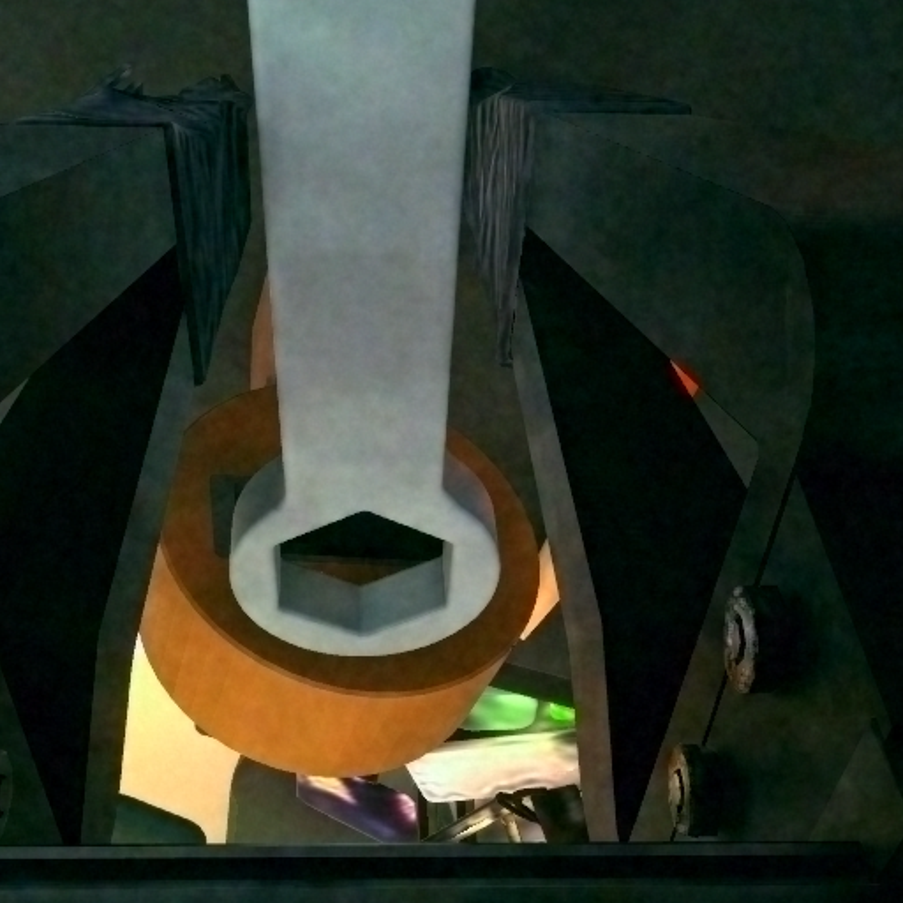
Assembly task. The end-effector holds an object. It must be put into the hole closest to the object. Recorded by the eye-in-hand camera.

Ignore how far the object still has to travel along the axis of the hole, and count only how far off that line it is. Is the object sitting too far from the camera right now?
No
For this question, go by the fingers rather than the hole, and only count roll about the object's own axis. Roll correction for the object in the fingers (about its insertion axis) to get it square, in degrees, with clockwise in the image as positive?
2°
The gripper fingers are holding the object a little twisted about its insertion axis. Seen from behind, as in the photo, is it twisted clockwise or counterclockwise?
Counterclockwise
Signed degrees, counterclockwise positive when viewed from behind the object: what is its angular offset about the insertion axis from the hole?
-7
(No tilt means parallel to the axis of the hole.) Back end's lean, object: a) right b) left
b
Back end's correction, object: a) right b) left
a
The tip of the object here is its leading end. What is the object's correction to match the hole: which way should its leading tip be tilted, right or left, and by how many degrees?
Left, 15 degrees
